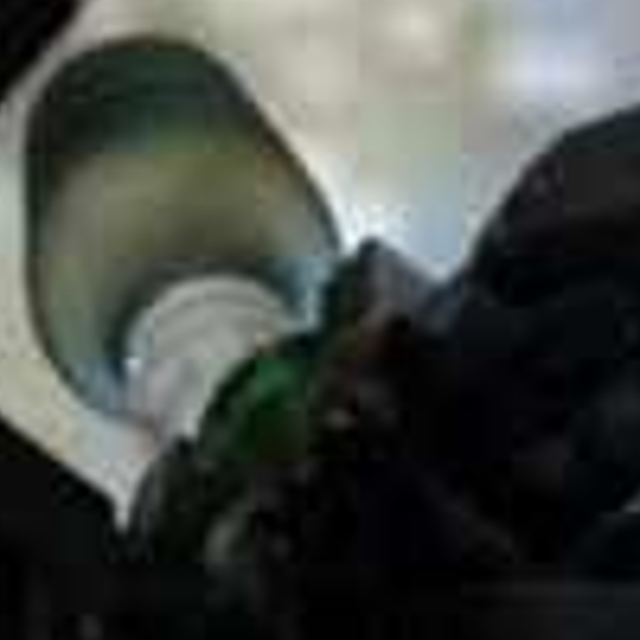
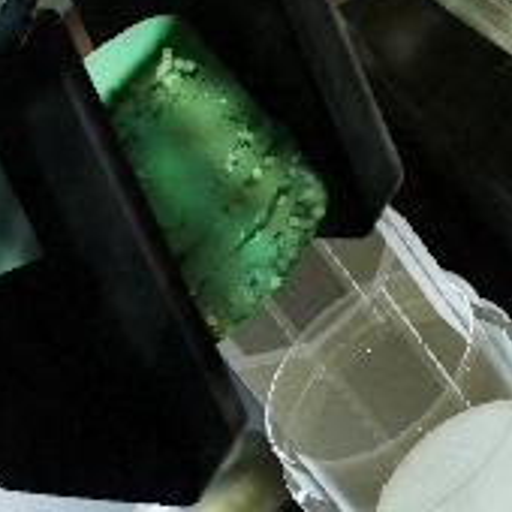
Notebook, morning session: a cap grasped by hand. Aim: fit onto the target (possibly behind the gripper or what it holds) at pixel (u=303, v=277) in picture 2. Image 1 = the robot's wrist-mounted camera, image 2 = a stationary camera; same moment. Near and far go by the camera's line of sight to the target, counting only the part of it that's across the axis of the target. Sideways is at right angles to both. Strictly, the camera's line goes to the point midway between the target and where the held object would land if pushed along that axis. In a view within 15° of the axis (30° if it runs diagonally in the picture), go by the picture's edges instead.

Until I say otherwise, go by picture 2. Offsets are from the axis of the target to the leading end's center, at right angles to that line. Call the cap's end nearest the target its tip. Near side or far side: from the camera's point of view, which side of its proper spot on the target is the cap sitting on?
Near side
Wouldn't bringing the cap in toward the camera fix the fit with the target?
No
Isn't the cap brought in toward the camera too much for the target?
Yes
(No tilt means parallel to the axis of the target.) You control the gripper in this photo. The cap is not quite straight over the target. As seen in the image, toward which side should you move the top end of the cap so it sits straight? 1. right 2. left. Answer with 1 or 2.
1
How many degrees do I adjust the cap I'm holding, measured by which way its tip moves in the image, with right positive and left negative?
-3°
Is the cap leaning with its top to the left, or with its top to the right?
Top to the left
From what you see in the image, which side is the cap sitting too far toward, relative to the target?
The left
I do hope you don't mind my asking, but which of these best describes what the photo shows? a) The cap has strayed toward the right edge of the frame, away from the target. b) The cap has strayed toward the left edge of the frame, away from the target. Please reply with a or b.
b
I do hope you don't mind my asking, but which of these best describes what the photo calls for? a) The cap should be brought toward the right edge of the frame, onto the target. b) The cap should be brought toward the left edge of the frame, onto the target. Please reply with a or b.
a
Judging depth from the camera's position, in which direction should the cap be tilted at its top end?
Toward the camera's position
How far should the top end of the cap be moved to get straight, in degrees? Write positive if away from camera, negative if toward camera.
-13°
